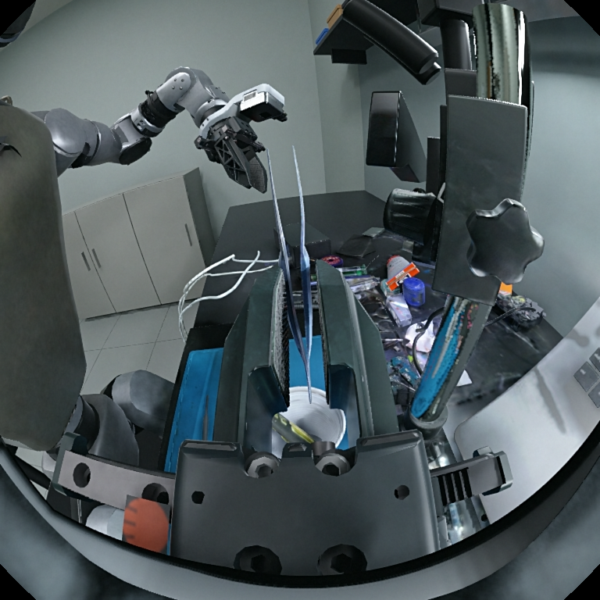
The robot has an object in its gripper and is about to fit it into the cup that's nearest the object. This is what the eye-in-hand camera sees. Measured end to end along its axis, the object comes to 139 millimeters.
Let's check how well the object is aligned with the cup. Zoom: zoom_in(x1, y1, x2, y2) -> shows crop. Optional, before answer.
zoom_in(190, 290, 410, 510)
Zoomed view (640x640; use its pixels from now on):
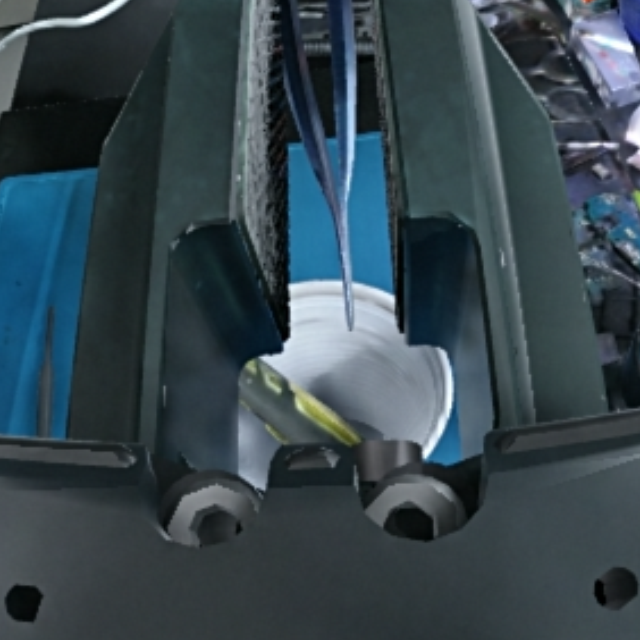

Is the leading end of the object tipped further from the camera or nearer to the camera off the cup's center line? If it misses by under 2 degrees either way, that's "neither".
Further

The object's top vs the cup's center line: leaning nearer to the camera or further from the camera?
Nearer

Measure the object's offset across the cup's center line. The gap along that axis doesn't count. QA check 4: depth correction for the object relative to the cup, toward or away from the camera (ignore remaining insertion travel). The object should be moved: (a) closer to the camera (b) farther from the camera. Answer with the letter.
b

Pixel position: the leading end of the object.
(351, 315)

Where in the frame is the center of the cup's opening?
(316, 383)

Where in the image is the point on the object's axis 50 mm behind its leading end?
(333, 161)

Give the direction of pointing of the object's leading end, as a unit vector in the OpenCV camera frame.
[0.09, 0.78, 0.62]

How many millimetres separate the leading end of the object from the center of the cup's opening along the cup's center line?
42 mm

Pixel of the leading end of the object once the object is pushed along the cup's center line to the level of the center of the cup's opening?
(362, 408)
